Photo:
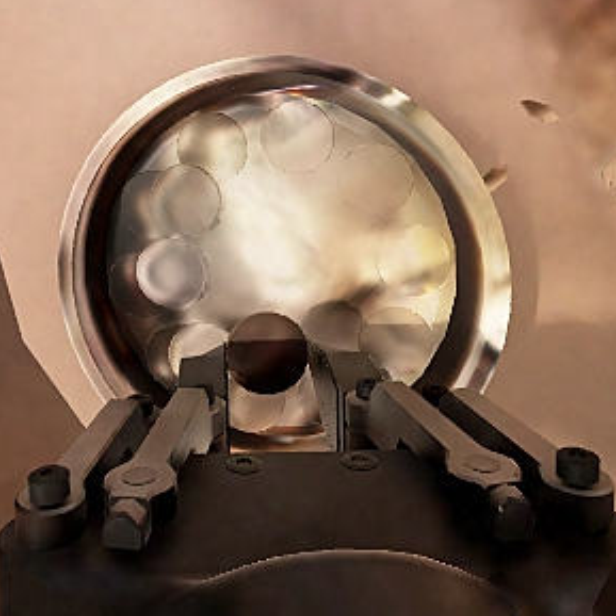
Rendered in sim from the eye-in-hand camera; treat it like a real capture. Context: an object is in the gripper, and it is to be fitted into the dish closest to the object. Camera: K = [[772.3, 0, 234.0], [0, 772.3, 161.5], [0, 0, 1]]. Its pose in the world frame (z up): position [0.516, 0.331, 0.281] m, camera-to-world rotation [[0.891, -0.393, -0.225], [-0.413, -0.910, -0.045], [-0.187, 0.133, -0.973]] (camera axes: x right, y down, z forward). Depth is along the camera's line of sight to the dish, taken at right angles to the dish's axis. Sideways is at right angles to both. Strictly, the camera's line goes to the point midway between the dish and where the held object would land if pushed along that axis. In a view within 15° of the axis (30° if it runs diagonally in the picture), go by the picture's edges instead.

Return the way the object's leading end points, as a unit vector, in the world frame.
[-0.21, 0.05, -0.98]

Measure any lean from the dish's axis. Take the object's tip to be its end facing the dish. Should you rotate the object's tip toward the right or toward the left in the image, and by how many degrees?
Toward the right, 10°

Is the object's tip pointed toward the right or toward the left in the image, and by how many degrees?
Toward the left, 10°

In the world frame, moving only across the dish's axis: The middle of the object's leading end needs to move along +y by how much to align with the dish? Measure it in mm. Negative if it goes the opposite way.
12.2

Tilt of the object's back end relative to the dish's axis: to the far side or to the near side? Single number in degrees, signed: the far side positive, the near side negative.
-7

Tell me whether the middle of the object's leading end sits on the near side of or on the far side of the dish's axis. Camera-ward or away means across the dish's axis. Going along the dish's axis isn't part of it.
Far side

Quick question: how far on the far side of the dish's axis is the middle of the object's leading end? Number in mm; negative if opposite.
10.7

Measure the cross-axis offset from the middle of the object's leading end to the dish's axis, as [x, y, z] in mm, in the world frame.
[3.2, 12.2, 0.0]
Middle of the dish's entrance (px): (271, 285)
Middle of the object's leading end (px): (266, 352)
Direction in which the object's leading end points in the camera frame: [-0.02, -0.10, 0.99]
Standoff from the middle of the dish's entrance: 26.3 mm
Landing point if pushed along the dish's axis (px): (278, 322)
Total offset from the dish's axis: 12.6 mm
